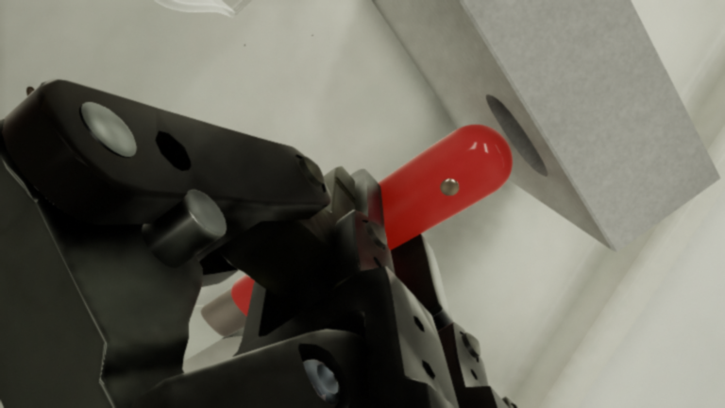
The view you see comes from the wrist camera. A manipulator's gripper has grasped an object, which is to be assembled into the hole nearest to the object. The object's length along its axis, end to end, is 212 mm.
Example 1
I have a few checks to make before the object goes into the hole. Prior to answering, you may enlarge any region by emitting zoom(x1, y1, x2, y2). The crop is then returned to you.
zoom(330, 30, 570, 270)
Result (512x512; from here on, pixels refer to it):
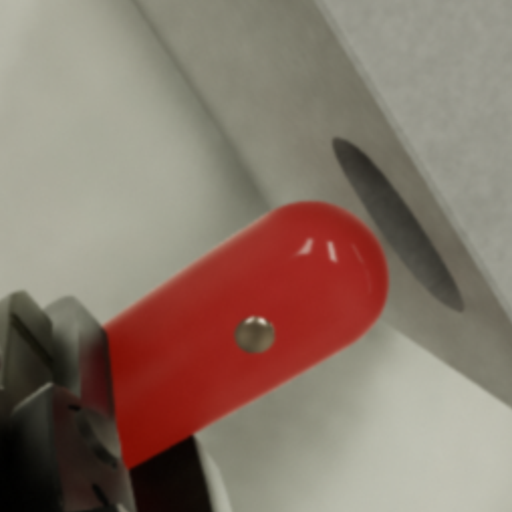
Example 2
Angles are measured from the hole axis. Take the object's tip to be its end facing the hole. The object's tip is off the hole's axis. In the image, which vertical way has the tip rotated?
Down
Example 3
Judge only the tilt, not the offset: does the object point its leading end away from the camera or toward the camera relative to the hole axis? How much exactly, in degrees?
toward, 16°
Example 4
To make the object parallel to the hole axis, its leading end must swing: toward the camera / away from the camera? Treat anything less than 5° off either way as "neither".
away
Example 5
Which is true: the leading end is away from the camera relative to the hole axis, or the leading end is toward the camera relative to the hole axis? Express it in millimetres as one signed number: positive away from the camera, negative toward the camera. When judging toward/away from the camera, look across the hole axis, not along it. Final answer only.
0.4
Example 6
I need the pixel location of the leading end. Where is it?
(376, 238)
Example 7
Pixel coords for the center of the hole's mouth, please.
(397, 225)
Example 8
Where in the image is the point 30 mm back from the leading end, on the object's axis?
(159, 371)
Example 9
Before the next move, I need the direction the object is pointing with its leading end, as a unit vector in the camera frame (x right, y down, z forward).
[0.79, -0.50, -0.35]
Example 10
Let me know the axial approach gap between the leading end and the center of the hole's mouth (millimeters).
2.6 mm
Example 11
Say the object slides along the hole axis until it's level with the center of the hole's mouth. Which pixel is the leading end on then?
(395, 224)
